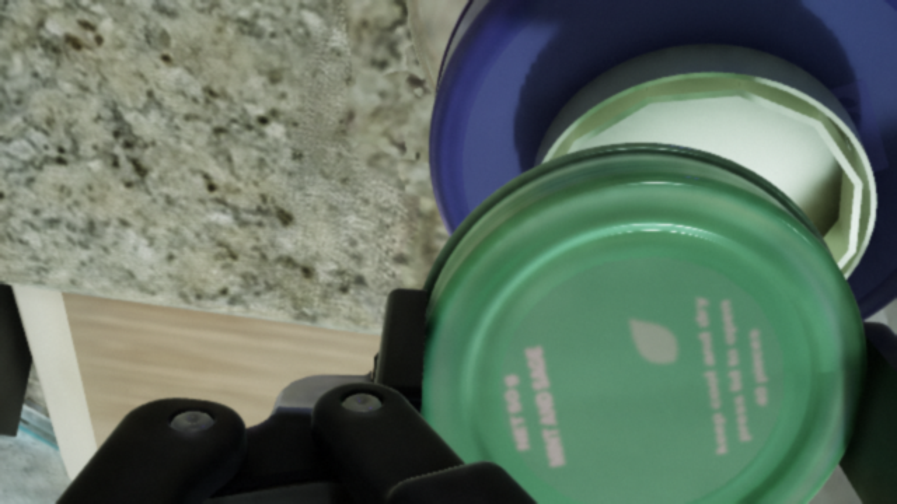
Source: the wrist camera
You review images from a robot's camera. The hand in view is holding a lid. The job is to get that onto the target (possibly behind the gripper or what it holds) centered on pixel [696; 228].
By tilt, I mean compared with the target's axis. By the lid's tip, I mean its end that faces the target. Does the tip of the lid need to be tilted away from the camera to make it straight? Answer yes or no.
no
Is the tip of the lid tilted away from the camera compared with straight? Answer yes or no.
yes
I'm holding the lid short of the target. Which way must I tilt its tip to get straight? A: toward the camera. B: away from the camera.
A
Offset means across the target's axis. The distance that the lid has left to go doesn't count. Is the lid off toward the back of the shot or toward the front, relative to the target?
Toward the front
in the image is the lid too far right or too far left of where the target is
too far left
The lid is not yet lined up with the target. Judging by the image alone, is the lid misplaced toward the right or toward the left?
Toward the left
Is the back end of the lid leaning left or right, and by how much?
Right, 9.2°
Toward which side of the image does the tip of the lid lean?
Left
